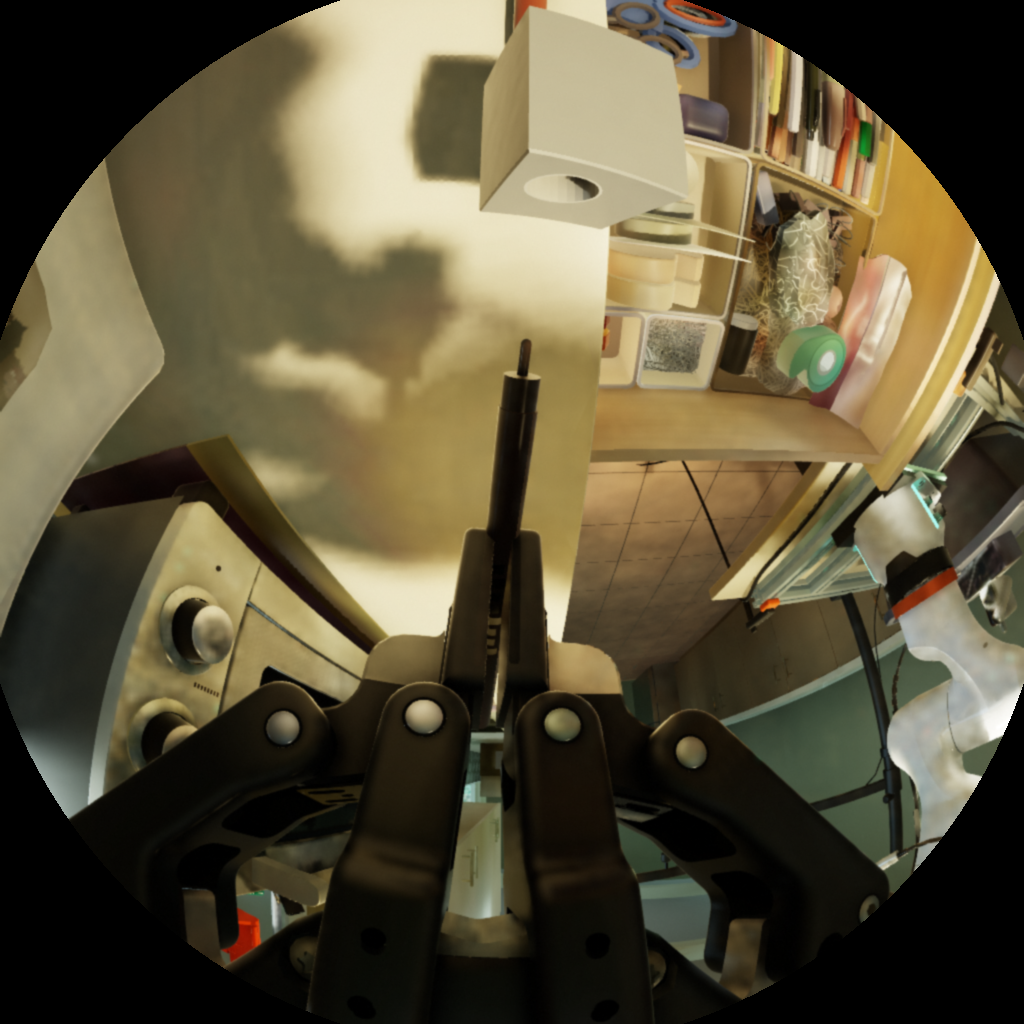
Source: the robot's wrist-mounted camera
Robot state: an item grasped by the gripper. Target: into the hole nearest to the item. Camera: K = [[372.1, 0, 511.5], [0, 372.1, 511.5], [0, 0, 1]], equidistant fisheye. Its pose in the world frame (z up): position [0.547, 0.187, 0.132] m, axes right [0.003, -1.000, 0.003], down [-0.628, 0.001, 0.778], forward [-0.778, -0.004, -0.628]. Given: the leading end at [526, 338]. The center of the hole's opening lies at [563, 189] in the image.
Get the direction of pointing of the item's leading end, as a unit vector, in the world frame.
[0.94, -0.11, -0.32]
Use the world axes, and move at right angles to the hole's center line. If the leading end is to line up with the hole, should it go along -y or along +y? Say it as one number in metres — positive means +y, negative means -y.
-0.006
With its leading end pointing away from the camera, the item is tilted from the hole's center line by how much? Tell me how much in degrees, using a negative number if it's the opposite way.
-6
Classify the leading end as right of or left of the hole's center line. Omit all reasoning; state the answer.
left
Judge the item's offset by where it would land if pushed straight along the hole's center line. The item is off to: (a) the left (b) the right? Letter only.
a
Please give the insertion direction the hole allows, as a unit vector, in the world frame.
[0.91, -0.01, -0.42]
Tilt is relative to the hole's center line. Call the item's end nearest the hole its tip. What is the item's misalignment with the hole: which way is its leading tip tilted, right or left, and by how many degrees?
Right, 6 degrees
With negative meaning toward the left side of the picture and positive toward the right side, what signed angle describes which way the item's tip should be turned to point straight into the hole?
-6°
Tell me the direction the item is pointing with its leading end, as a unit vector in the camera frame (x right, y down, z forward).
[0.11, -0.84, -0.53]
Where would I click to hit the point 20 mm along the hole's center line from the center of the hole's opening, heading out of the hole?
[561, 296]
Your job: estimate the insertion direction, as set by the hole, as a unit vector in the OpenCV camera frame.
[0.02, -0.90, -0.44]
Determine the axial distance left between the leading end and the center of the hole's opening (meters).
0.028 m
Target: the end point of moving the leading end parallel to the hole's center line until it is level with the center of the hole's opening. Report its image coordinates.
[529, 187]
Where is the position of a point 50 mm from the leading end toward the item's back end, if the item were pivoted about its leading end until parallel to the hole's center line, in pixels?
[520, 587]
